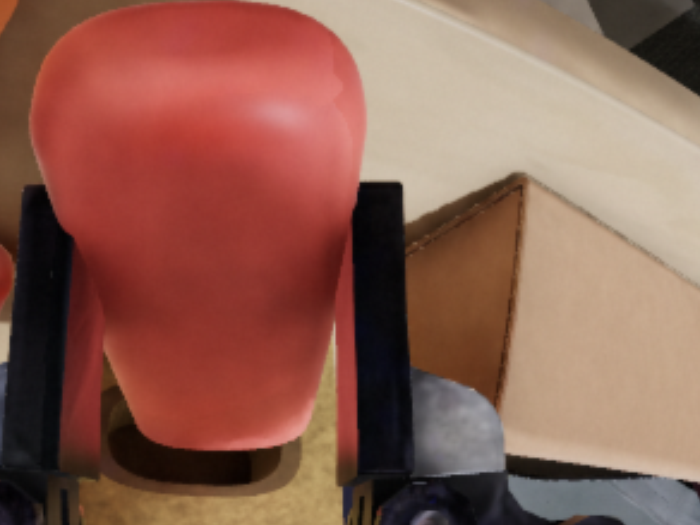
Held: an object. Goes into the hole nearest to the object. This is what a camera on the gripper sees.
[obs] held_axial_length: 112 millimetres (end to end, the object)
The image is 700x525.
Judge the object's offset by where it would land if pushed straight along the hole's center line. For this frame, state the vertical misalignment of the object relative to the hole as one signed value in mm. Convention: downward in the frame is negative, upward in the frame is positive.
+7 mm
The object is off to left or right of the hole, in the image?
Right
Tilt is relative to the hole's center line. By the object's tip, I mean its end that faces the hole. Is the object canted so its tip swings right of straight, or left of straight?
Right
